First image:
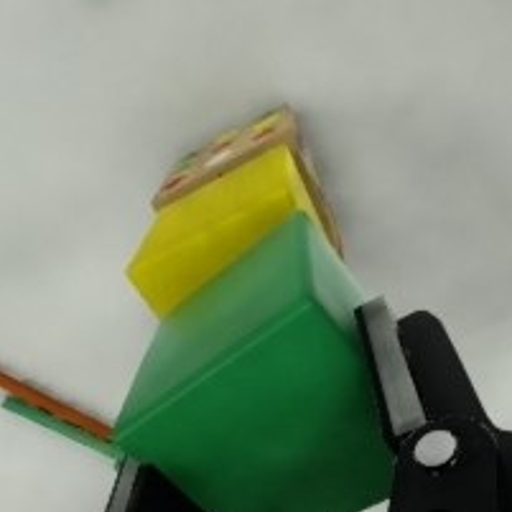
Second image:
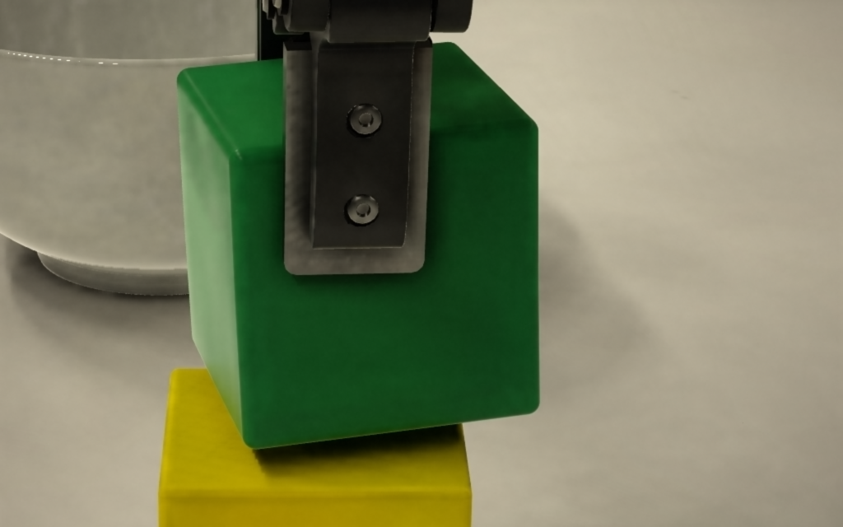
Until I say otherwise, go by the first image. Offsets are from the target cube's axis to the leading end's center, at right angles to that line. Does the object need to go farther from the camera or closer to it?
Closer to the camera, by 3.0 mm.
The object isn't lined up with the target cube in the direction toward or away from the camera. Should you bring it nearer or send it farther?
Nearer
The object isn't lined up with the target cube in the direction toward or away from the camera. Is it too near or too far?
Too far
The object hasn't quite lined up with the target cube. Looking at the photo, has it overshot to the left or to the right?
It has overshot to the right.
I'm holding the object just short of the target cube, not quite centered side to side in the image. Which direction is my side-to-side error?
Rightward.
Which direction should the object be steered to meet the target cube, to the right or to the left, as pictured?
It should be steered to the left.
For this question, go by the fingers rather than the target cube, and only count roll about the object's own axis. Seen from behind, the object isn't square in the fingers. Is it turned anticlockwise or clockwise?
anticlockwise
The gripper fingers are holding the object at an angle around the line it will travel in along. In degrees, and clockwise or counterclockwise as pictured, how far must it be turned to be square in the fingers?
7 degrees, clockwise
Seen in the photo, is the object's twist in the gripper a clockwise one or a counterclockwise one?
It's a counterclockwise twist.
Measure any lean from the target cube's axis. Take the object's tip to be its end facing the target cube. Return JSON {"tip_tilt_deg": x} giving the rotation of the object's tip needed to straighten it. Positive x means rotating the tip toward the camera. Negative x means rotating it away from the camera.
{"tip_tilt_deg": 3}
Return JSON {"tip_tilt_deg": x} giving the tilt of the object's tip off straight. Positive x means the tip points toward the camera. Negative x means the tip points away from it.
{"tip_tilt_deg": -3}
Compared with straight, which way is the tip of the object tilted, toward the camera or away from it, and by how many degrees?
Away from the camera, 3°
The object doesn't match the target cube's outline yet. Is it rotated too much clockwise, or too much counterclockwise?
It's rotated too much counterclockwise.
